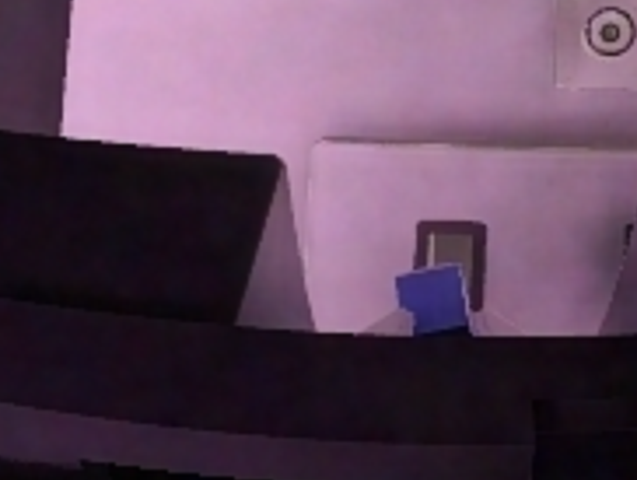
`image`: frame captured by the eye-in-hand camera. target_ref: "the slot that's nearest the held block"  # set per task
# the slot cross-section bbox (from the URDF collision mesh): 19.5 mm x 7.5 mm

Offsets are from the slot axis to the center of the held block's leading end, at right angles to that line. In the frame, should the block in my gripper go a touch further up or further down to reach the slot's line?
up
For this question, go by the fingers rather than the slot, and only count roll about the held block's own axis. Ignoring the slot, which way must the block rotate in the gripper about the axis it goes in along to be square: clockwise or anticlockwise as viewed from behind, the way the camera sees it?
clockwise
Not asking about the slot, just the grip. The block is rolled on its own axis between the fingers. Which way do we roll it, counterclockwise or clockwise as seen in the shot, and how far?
Clockwise, 13°
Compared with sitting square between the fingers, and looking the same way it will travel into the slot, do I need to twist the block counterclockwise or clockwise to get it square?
clockwise
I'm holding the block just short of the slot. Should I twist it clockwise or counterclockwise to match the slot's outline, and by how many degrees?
Clockwise, 14 degrees.
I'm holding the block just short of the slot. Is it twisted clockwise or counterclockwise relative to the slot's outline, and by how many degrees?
Counterclockwise, 14 degrees.
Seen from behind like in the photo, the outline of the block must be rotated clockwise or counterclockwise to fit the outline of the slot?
clockwise
